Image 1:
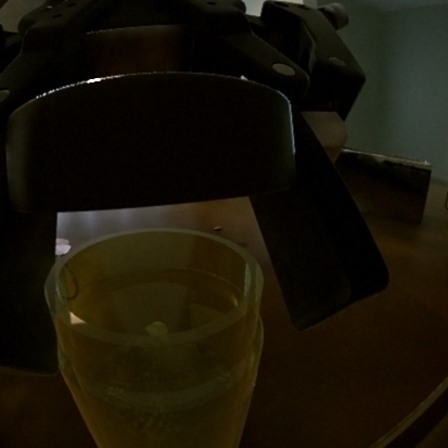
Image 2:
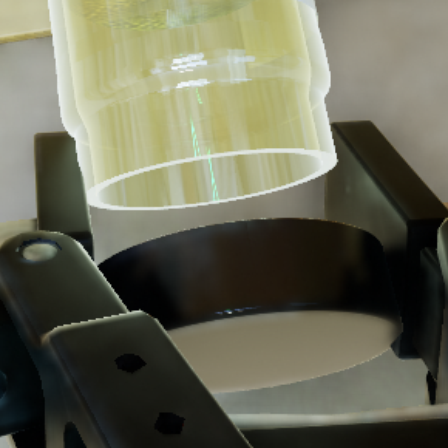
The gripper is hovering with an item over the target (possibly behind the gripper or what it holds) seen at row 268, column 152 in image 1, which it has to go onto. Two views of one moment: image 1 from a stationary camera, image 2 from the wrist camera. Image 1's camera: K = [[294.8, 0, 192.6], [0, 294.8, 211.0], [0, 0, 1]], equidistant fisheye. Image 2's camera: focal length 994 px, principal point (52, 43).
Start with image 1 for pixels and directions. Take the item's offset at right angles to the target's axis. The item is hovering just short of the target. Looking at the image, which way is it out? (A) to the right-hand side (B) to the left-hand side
A

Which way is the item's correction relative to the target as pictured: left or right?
Left

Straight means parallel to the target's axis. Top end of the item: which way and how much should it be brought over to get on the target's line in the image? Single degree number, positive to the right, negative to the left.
3°

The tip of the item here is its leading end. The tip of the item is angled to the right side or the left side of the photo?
It is angled to the right side.

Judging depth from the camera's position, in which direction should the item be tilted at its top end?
Toward the camera's position

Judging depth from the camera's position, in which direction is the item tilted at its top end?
Away from the camera's position
